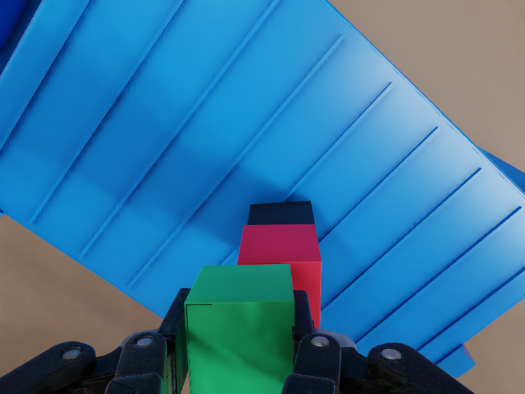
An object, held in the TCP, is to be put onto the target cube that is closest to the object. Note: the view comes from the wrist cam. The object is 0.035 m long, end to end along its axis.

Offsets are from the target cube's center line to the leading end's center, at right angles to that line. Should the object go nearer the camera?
No
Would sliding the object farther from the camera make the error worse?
No
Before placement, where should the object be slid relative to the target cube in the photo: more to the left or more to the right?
It should be slid more to the right.
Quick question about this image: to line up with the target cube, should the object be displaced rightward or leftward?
It should be displaced rightward.
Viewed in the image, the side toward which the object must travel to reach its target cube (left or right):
Right
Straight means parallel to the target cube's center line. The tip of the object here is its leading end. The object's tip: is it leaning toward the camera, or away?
away
